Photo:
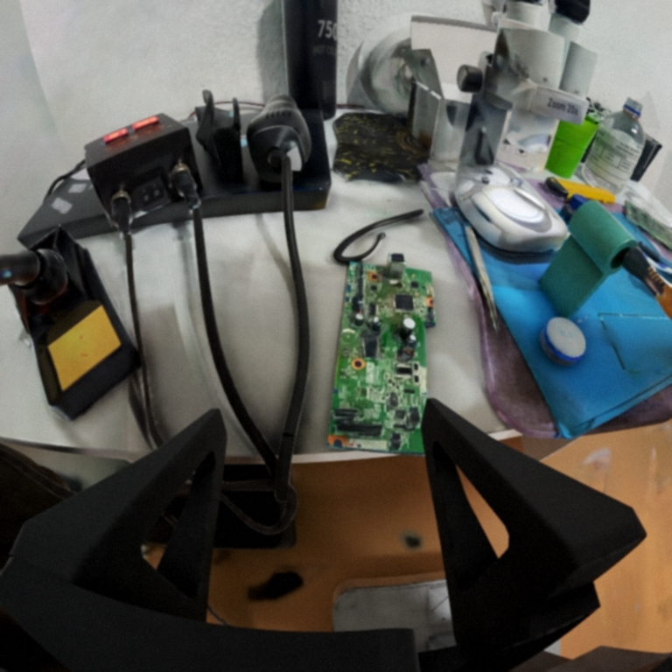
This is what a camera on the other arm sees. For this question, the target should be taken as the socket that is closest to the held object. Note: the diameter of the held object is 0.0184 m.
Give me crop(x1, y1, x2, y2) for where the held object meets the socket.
crop(562, 220, 672, 330)
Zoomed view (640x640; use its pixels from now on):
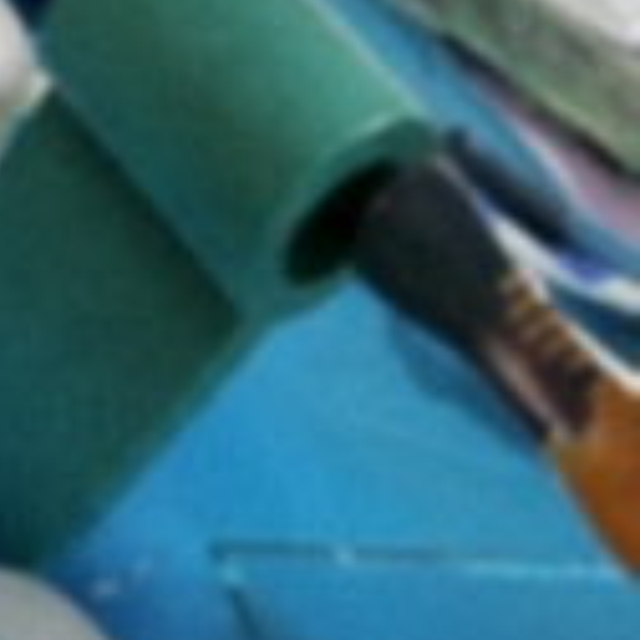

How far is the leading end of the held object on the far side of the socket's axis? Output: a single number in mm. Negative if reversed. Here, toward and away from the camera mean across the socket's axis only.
-5

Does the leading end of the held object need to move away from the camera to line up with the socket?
Yes

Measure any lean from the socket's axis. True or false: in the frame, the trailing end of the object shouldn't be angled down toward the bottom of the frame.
False

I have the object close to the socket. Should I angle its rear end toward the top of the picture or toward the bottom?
Bottom

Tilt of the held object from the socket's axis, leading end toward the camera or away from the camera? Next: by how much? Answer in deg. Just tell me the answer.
Away, 1°

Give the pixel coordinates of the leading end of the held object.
(388, 208)

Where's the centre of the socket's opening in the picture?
(343, 224)

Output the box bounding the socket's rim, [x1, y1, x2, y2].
[281, 158, 404, 287]

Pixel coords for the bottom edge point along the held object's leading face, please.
(345, 260)

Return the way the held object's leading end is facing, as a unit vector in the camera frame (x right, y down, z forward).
[-0.23, -0.75, 0.62]

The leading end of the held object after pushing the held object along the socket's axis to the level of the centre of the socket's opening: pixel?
(363, 180)

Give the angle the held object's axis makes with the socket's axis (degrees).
5°
